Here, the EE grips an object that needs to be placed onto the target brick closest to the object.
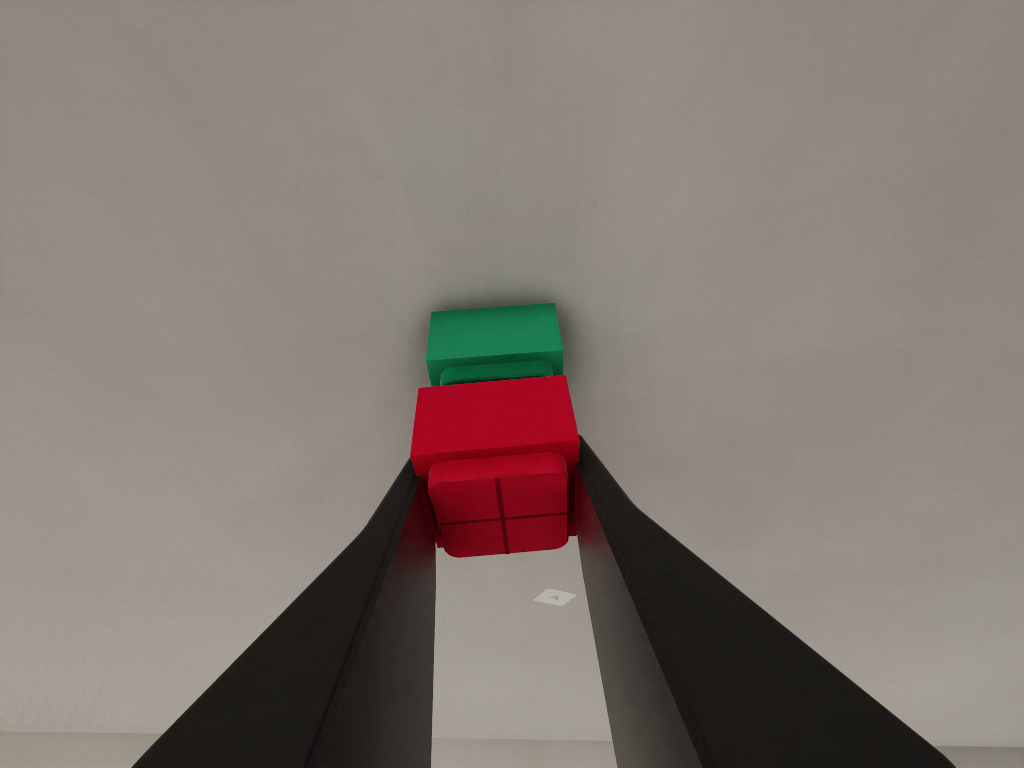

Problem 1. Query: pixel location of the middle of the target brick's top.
(500, 417)

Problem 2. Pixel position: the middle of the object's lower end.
(498, 432)

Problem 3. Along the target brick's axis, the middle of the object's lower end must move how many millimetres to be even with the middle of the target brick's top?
6 mm

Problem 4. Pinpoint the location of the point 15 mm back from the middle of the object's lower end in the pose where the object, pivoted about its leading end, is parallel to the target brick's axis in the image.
(500, 485)

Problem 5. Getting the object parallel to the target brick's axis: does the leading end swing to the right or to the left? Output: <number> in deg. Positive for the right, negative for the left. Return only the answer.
1

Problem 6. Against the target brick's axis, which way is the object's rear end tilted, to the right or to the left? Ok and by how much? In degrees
1° right

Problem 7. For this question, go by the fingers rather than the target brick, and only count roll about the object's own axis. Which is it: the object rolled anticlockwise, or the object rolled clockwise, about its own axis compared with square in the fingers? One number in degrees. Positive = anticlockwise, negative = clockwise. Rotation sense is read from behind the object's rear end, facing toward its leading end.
0

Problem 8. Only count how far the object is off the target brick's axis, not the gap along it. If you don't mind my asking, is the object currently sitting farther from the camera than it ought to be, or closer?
closer

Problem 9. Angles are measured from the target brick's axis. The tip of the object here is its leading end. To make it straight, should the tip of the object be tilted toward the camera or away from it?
The tip should be tilted 3° toward the camera.

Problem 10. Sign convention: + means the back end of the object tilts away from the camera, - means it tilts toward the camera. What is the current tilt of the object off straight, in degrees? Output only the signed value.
-3

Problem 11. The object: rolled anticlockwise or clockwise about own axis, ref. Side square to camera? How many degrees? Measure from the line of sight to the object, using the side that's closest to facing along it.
3° anticlockwise

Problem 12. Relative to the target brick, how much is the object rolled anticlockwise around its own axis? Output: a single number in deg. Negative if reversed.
1
